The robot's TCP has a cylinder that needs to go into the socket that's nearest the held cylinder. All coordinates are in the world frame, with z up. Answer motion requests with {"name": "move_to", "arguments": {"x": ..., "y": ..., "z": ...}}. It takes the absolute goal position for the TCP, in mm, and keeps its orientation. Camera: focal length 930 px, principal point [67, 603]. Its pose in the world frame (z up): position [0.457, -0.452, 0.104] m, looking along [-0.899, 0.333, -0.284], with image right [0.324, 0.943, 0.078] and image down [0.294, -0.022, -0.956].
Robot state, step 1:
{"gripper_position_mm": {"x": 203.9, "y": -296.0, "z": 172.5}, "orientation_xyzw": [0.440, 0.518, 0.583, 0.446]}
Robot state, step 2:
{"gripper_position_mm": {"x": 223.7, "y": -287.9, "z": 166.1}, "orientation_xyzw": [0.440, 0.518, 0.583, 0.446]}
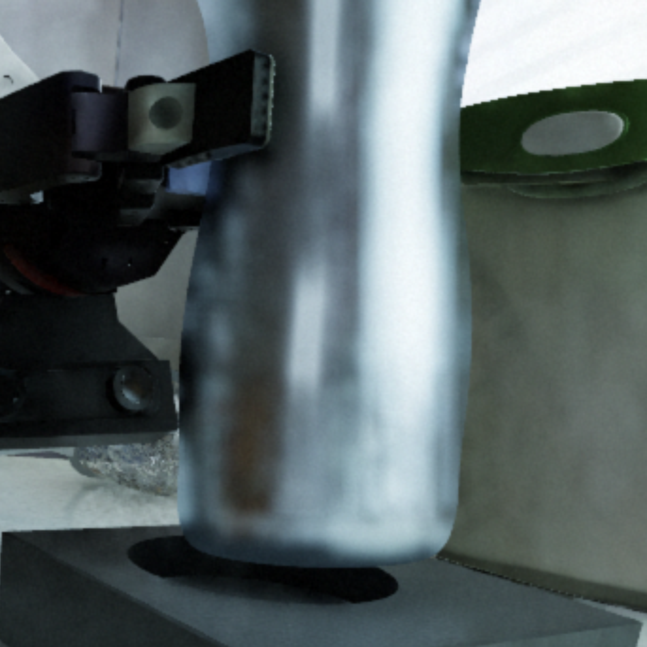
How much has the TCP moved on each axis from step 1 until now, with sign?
{"x": 19.8, "y": 8.1, "z": -6.4}
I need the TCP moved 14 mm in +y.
{"name": "move_to", "arguments": {"x": 223.7, "y": -273.9, "z": 166.1}}
